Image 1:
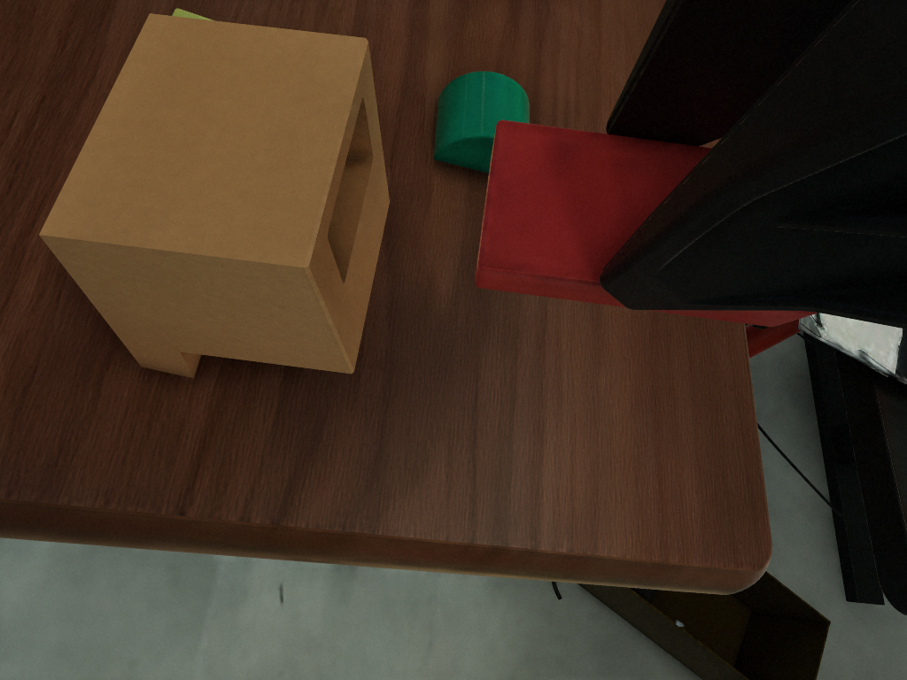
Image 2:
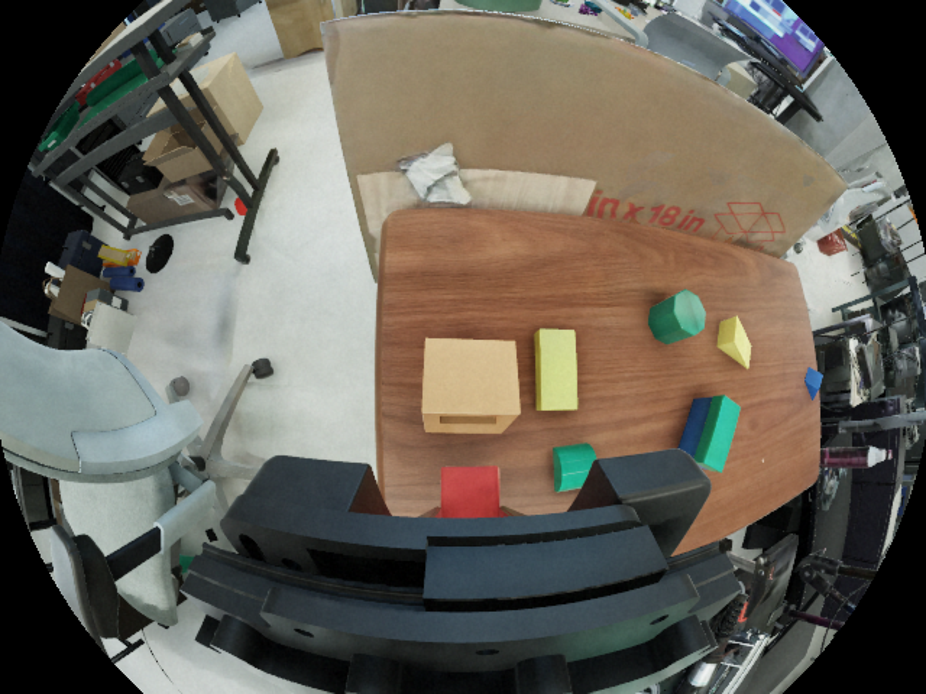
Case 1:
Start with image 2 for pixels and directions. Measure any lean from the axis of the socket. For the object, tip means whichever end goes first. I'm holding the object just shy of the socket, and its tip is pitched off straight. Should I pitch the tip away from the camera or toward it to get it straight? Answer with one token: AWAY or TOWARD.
AWAY
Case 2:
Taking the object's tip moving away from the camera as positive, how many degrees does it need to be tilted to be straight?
2°
